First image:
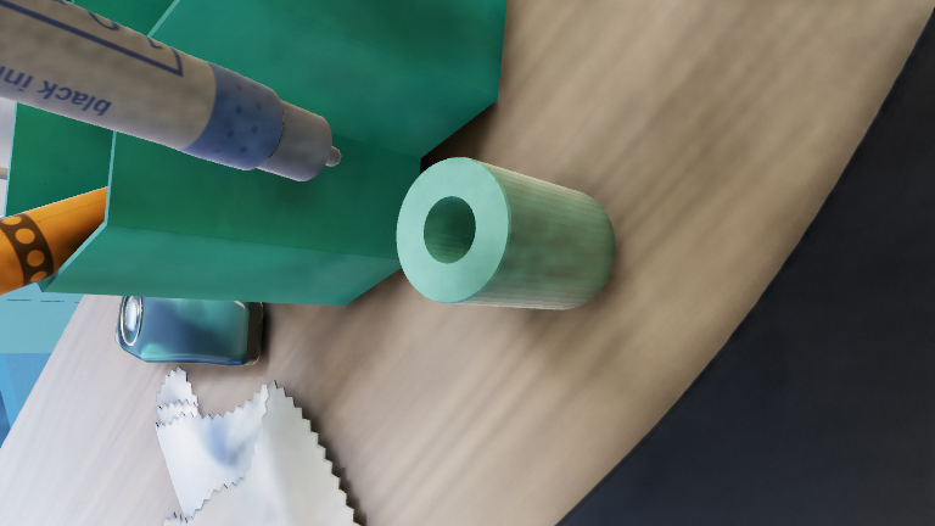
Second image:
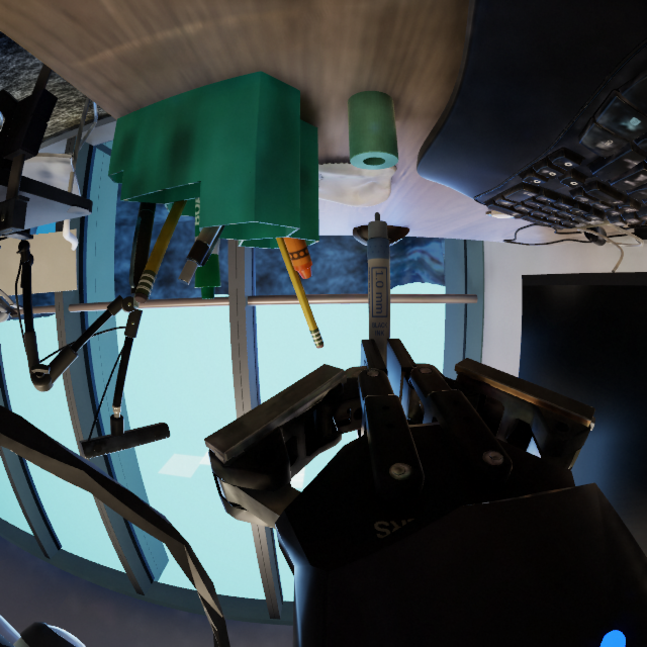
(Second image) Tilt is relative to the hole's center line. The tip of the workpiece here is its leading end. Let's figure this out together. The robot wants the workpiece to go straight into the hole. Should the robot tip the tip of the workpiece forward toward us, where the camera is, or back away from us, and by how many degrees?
Forward toward us, 4.9 degrees.
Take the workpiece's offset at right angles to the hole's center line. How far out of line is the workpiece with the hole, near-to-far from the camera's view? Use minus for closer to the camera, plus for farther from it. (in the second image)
-9 mm
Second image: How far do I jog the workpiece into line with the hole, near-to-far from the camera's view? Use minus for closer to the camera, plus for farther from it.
+9 mm
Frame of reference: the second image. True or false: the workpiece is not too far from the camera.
True
